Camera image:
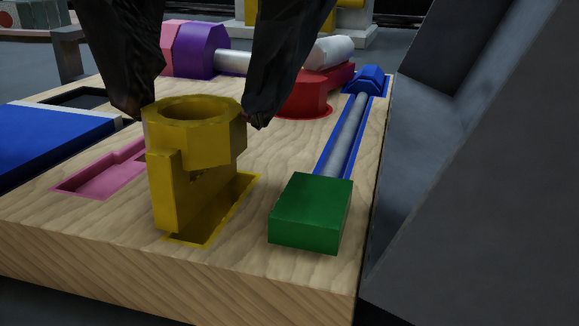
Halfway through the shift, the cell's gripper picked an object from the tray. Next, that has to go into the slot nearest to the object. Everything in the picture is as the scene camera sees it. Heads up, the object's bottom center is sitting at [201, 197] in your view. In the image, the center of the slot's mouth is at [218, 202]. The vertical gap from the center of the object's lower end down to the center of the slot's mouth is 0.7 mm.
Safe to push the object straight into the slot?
Not yet. Twist the object 2.8° anticlockwise, as seen from its back end. Move the object 4.9 mm to the right and 2.1 mm nearer to the camera. Then push it straight in.
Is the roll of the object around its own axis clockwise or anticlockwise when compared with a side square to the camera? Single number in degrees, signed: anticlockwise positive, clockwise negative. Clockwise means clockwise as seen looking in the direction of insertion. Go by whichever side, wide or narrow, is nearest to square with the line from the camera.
-31.7
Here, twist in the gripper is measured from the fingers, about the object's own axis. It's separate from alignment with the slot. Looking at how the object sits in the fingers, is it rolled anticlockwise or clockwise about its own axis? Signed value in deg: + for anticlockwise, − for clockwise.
-8.7
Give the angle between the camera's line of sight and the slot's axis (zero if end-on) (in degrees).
58.4°
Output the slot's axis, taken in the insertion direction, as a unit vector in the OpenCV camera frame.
[-0.03, 0.90, 0.44]
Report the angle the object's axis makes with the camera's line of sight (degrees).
59.3°
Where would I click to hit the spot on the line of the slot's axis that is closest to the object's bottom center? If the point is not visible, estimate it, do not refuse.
[217, 200]
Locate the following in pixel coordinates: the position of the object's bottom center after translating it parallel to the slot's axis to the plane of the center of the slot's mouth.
[201, 199]
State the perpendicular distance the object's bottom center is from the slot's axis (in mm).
5.3 mm
